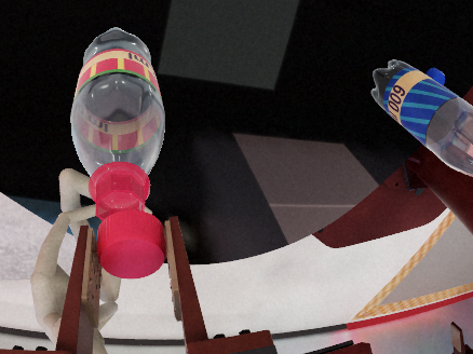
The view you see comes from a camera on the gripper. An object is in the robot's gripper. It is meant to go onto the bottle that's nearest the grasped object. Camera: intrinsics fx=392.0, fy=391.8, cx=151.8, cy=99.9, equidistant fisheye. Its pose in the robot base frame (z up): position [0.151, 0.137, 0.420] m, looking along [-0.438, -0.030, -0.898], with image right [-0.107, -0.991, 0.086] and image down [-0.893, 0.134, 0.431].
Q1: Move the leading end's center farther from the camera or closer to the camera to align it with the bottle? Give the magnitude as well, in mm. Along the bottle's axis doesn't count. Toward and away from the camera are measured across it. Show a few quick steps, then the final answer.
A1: Leading end at [130, 233], bottle at [120, 208]
Gap along the axis ≈ 14.0 mm
Pushed straight on, it lands at [129, 213]
Its miss has a component of 5.0 px farther from the camera
Scale that way ≈ 1.54 px/mm
Offset = 5.0 / 1.54 = 3.2 mm
So: closer, 3.2 mm

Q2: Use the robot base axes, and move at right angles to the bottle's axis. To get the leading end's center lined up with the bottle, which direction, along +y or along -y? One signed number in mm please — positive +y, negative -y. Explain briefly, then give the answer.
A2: Move right ≈ -4.5 mm, along [-0.12, -0.99, 0.00]
Move farther from the camera ≈ -3.2 mm, along [-0.99, 0.12, 0.00]
y: -4.5 × -0.99 + -3.2 × 0.12 = 4.1 mm
So: 4.1

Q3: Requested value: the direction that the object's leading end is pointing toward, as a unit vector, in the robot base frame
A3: [0.02, -0.01, -1.00]

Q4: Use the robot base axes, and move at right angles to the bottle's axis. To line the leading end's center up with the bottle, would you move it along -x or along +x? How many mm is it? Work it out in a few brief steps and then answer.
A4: Move right ≈ -4.5 mm, along [-0.12, -0.99, 0.00]
Move farther from the camera ≈ -3.2 mm, along [-0.99, 0.12, 0.00]
x: -4.5 × -0.12 + -3.2 × -0.99 = 3.7 mm
So: +x, 3.7 mm

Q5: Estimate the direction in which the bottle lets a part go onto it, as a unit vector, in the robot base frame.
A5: [0.00, 0.00, -1.00]
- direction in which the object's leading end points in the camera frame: [-0.08, -0.45, 0.89]
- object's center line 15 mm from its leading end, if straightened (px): [132, 258]
